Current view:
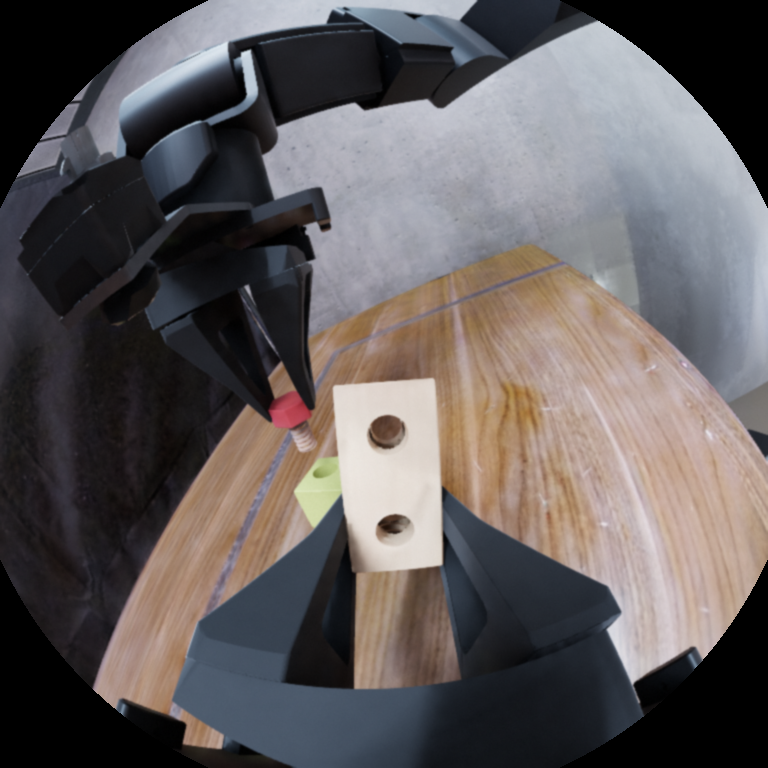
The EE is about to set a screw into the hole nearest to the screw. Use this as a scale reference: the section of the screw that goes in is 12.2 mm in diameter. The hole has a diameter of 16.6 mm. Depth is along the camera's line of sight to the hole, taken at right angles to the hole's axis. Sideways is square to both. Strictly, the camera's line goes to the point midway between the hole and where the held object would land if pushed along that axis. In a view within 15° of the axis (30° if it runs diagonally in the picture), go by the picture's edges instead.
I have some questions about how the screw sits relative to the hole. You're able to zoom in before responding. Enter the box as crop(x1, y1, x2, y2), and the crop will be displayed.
crop(250, 380, 390, 520)
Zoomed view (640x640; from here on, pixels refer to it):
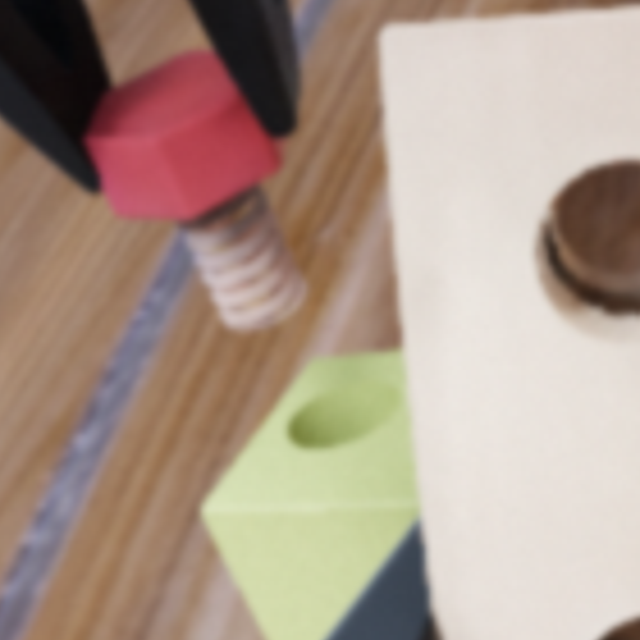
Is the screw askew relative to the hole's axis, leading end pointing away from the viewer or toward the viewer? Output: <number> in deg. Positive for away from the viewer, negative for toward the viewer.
+8
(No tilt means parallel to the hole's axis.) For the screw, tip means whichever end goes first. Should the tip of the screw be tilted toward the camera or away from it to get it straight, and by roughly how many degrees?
Toward the camera, 8°
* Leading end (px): [267, 307]
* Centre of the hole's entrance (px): [343, 414]
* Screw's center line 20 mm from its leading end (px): [209, 181]
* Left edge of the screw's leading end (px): [225, 325]
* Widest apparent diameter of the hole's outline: 119 px
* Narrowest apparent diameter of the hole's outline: 55 px
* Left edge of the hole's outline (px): [287, 436]
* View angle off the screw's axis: 60°
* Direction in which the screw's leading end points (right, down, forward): [0.25, 0.89, 0.39]
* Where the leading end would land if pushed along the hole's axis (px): [315, 422]
